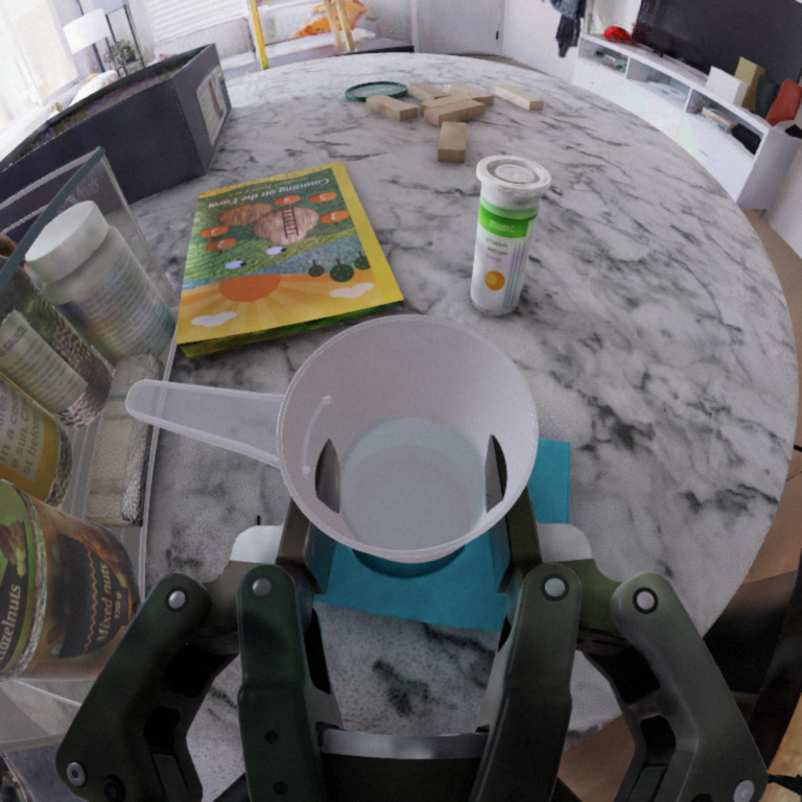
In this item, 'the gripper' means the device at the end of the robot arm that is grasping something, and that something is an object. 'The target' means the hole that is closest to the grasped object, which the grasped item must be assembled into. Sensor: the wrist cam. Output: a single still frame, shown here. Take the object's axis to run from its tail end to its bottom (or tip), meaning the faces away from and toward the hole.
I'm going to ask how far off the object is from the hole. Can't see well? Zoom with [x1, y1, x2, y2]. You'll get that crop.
[290, 350, 580, 640]
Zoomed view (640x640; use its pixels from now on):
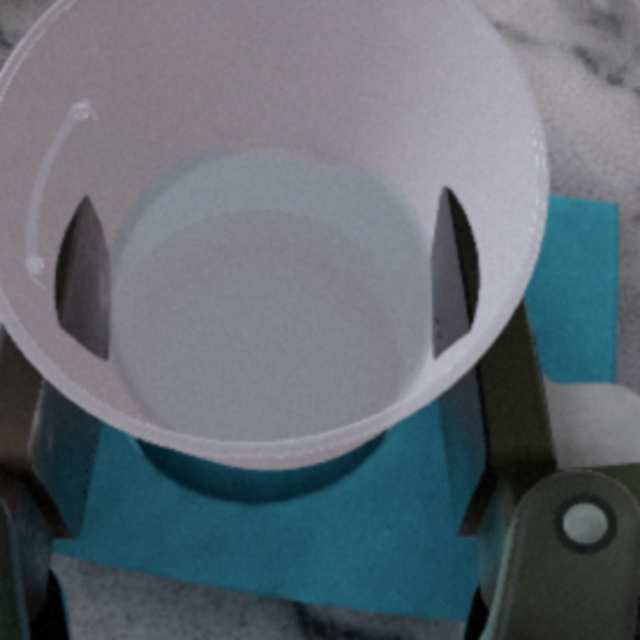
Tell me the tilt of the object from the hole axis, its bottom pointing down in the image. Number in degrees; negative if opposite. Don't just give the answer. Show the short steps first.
Bottom at (271, 297)
30 mm back along its center line: (262, 227)
If it were straight, that would be at (266, 202)
The difference has a component of 24.3 px down in the image
At about 9.46 px/mm, that's 24.3 / 9.46 = 2.6 mm
Its tail end leans asin(2.6 / 30) = 5° that way, so its bottom points up in the image
Answer: -5
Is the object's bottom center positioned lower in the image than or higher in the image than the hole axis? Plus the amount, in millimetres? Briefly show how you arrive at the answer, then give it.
Bottom at (271, 297), hole at (257, 350)
Gap along the axis ≈ 28.8 mm
Pushed straight in, it lands at (274, 353)
Its miss has a component of 3.5 px down in the image
Scale that way ≈ 6.04 px/mm
Offset = 3.5 / 6.04 = 0.6 mm
Answer: 0.6 mm lower
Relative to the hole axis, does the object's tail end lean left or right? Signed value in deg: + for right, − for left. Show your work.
Bottom at (271, 297)
30 mm back along its center line: (262, 227)
If it were straight, that would be at (266, 202)
The difference has a component of 3.9 px left
At about 10.36 px/mm, that's 3.9 / 10.36 = 0.4 mm
Its tail end leans asin(0.4 / 30) = 1° that way, so its bottom points right
Answer: -1
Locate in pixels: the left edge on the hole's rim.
(102, 350)
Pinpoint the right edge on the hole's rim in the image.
(413, 345)
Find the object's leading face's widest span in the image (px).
343
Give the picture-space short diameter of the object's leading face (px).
329
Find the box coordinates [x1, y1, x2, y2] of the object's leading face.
[101, 140, 443, 468]
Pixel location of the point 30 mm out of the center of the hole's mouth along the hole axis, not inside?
(249, 290)
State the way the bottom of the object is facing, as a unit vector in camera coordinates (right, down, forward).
[0.06, 0.42, 0.90]
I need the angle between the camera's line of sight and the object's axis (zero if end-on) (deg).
13
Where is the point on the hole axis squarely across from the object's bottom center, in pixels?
(250, 293)
